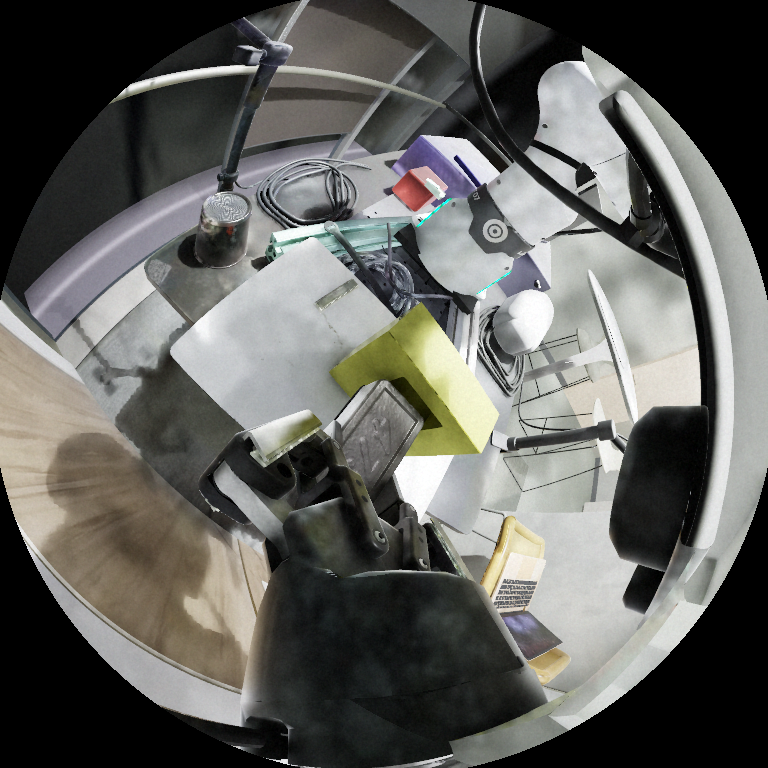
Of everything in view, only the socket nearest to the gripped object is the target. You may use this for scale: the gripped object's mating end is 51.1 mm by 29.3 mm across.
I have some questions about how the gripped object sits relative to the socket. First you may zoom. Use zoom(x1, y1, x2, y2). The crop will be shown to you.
zoom(310, 290, 490, 470)
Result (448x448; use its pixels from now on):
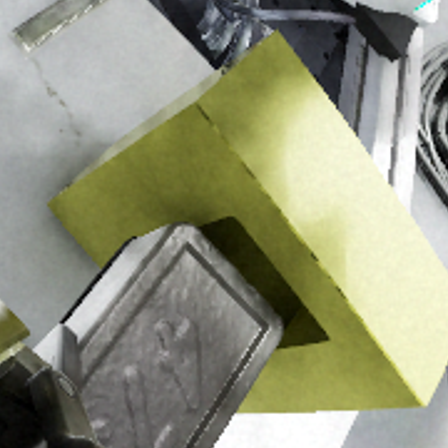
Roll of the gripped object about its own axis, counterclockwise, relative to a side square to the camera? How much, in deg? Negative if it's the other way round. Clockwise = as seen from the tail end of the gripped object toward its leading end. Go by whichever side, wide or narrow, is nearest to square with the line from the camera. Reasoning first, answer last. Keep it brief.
Across its leading end, its midline runs from [163, 224] to [257, 321]
Square to the camera, that would run from [153, 234] to [271, 315]
So it's rolled about 22° clockwise
=> -22
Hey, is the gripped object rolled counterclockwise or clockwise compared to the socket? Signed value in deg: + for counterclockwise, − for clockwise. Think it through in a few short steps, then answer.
Across its leading end, its midline runs from [163, 224] to [257, 321]
Matched to the socket, that would run from [163, 224] to [257, 321]
So it's rolled about 0°
=> 0
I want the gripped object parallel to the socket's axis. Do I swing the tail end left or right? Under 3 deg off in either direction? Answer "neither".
left
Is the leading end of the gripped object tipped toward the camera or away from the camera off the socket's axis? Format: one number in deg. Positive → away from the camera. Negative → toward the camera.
-3
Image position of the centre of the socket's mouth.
[252, 287]
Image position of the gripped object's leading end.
[212, 274]
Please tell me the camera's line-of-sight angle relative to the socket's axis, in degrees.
56 deg
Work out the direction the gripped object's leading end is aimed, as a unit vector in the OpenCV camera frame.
[0.52, -0.69, 0.51]
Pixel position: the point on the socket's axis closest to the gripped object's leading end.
[246, 295]
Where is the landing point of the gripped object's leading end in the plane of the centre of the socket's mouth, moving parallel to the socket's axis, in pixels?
[218, 266]
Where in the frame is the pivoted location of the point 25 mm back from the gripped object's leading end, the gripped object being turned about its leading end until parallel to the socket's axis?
[166, 330]
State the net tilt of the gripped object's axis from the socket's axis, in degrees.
5 deg
